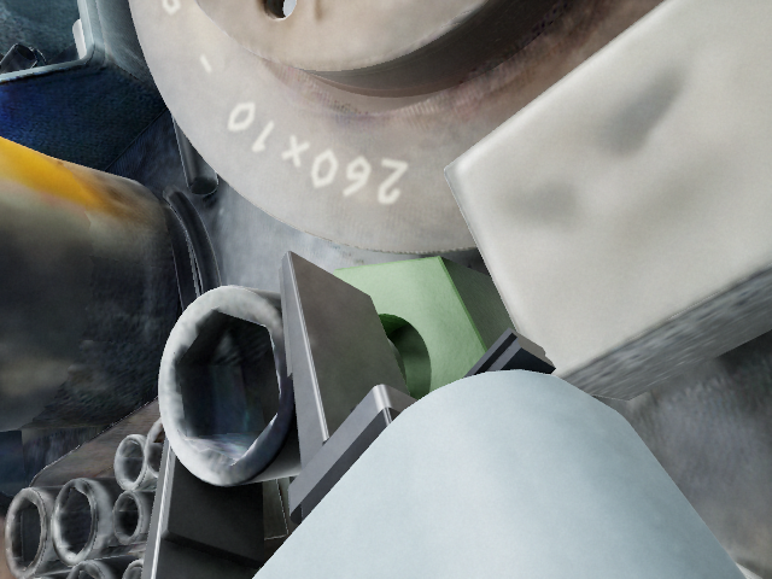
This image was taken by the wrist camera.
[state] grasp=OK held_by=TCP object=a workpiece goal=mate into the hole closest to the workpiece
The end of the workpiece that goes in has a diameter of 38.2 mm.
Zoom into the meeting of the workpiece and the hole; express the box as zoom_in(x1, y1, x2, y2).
zoom_in(110, 189, 500, 579)
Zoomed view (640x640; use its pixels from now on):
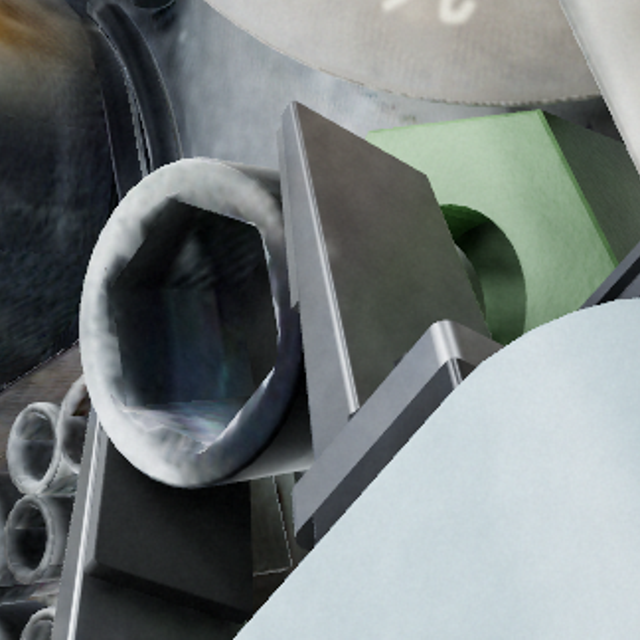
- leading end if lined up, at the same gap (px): [433, 305]
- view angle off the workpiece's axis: 35°
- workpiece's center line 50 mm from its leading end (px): [243, 319]
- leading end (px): [410, 318]
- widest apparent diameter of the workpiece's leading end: 184 px
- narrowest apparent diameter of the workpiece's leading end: 148 px
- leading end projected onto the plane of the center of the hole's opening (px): [417, 319]
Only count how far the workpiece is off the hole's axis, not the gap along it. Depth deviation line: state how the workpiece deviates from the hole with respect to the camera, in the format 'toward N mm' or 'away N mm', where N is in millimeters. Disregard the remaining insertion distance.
away 5.5 mm
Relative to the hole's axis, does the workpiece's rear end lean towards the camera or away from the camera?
towards
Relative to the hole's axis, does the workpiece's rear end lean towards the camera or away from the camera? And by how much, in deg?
towards, 3°
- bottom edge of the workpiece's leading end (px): [403, 411]
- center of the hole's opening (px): [439, 306]
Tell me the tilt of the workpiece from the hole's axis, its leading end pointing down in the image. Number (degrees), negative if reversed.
-4
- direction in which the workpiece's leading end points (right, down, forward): [0.55, 0.11, 0.83]
